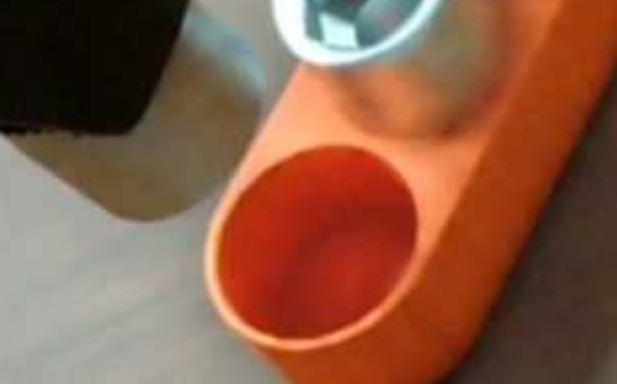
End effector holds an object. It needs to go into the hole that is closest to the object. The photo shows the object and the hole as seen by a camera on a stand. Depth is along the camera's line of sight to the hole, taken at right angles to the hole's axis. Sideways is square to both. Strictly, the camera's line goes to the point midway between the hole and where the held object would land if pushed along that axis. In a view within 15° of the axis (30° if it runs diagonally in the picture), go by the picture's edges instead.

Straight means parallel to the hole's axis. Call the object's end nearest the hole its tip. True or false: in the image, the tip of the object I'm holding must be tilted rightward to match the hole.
False
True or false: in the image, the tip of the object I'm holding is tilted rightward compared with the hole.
True
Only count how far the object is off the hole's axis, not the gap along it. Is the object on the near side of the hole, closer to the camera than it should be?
No
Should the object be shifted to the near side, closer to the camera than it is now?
Yes
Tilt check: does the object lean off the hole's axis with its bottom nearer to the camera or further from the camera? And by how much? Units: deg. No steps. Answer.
7.4° nearer
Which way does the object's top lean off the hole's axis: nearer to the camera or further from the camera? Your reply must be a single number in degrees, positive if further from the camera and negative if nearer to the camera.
7.4
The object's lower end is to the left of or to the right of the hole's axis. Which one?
left
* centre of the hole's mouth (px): (316, 241)
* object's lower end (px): (177, 124)
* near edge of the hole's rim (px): (375, 308)
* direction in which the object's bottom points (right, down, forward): [0.52, 0.41, 0.74]
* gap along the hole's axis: 18 mm
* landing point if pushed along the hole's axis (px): (276, 235)
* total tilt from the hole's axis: 11.8°
